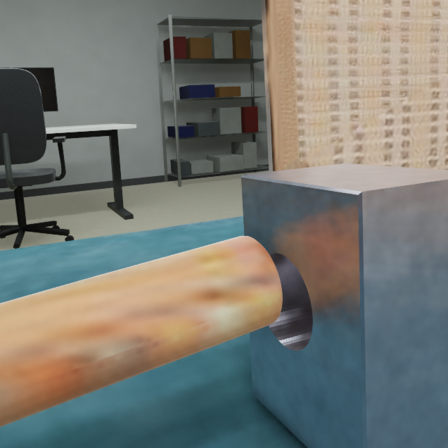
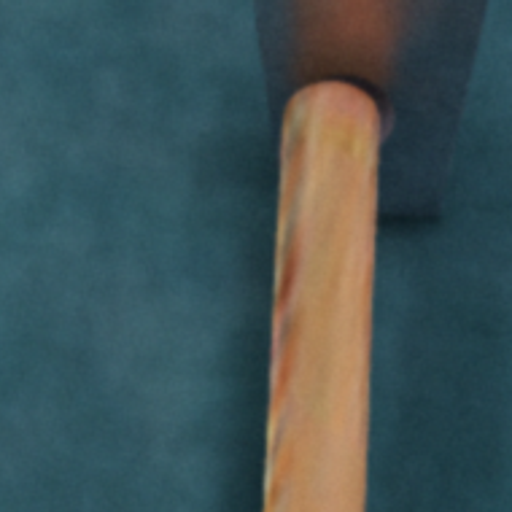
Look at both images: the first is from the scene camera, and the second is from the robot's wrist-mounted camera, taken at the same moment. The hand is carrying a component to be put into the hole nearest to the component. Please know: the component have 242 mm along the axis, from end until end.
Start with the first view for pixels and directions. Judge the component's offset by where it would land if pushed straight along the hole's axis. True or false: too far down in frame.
False
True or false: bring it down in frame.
True
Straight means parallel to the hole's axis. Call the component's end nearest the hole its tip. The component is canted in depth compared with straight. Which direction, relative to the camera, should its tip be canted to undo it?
Toward the camera
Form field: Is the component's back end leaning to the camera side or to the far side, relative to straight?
The back end leans 2° to the camera side.
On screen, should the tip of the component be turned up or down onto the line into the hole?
down
